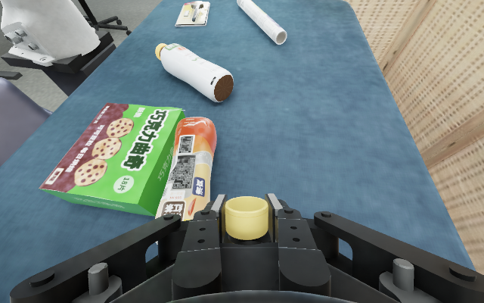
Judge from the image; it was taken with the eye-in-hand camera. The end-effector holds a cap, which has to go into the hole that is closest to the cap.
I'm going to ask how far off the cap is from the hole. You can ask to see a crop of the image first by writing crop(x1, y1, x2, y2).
crop(190, 180, 290, 280)
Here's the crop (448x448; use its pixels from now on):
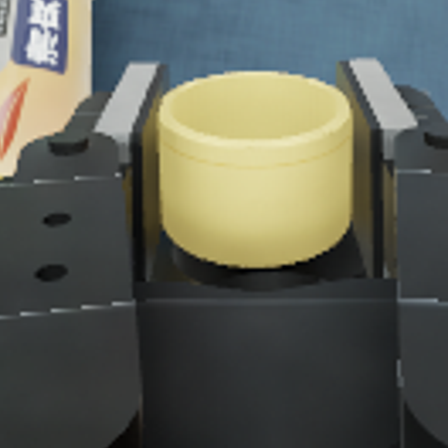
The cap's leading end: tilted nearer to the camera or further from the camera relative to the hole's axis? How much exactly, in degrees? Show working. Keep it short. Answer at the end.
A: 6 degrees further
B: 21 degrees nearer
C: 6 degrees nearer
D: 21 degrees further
If it were straight, the cap would be seen about 68° from end-on
It's seen about 62° from end-on
Its rear end leans 68 - 62 = 6° nearer to the camera, so its leading end points further from the camera
=> A
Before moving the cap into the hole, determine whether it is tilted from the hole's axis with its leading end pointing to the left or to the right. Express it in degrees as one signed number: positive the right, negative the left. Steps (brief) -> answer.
Leading end at x=255, y=217
10 mm back along its center line: x=254, y=157
If it were straight, that would be at x=254, y=154
The difference has a component of 0.6 px to the right
At about 6.27 px/mm, that's 0.6 / 6.27 = 0.1 mm
Its rear end leans asin(0.1 / 10) = 1° that way, so its leading end points to the left
=> -1
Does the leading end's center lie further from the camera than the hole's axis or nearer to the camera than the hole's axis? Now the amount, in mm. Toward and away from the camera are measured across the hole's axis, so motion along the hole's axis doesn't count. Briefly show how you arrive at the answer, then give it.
Leading end at x=255, y=217, hole at x=271, y=247
Gap along the axis ≈ 4.1 mm
Pushed straight in, it lands at x=256, y=243
Its miss has a component of 4.5 px further from the camera
Scale that way ≈ 2.78 px/mm
Offset = 4.5 / 2.78 = 1.6 mm
=> further, 1.6 mm
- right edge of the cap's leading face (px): x=350, y=216
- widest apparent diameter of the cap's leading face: 190 px
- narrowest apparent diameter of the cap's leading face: 98 px
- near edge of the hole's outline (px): x=273, y=297
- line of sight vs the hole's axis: 66 degrees
